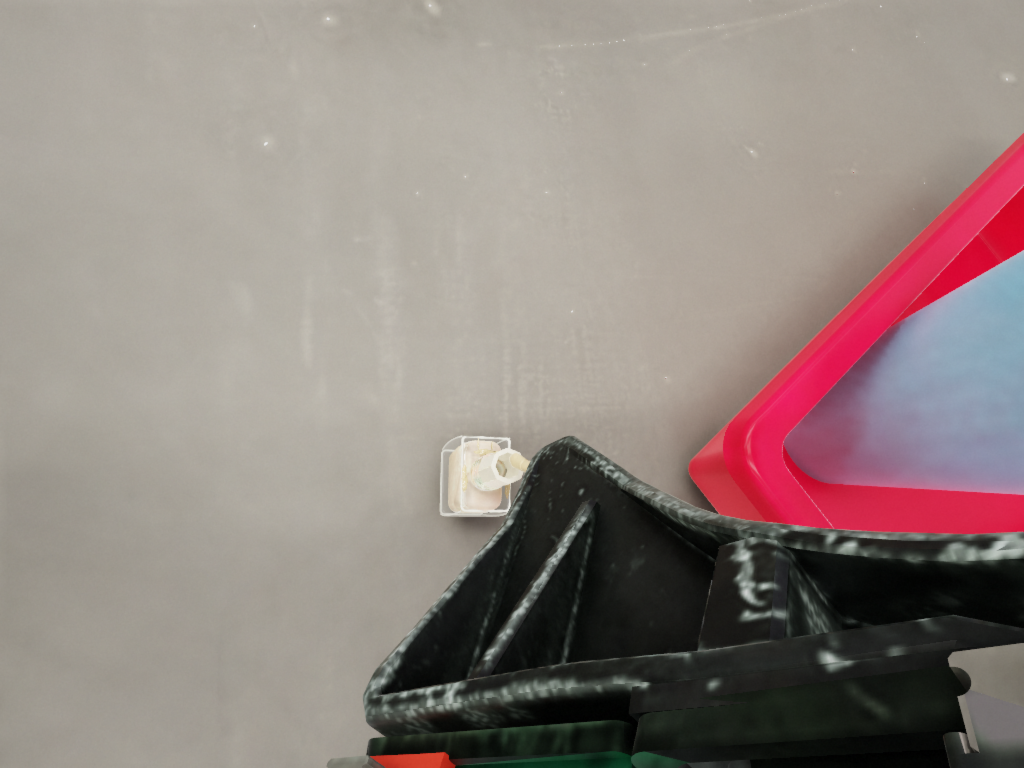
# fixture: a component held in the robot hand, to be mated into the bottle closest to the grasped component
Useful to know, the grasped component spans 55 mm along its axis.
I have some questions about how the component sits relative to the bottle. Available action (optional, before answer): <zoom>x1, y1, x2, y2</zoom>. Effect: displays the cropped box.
<zoom>460, 410, 560, 510</zoom>
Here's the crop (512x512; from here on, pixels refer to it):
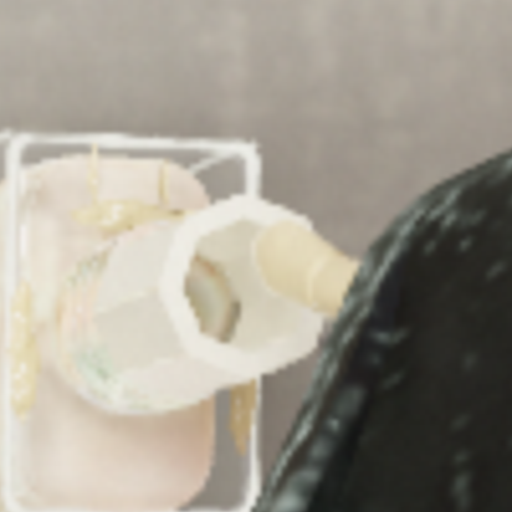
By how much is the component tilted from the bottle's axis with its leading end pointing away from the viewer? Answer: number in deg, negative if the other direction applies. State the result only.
0
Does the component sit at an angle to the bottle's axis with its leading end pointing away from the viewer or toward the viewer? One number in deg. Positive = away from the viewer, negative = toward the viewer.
0
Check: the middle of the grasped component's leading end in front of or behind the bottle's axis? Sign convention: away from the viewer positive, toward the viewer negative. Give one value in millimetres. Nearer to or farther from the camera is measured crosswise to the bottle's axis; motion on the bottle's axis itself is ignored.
0.8
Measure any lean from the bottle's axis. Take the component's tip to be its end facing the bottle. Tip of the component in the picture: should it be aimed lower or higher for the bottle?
lower
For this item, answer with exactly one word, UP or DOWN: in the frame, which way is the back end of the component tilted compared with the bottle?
DOWN
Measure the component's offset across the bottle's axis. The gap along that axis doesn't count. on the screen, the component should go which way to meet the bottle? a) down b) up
a
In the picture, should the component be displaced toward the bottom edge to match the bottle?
Yes
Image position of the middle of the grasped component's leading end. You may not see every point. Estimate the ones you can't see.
x=265, y=247
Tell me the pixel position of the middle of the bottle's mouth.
x=247, y=286
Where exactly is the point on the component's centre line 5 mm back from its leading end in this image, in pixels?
x=299, y=266
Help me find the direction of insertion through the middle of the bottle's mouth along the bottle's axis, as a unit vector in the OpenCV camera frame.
[-0.29, 0.22, 0.93]
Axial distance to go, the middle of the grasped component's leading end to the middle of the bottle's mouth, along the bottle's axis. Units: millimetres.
3.2 mm
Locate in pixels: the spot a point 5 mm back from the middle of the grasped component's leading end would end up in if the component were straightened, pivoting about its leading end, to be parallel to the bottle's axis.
x=290, y=237
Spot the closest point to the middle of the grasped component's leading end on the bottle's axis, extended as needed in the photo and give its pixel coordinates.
x=263, y=280
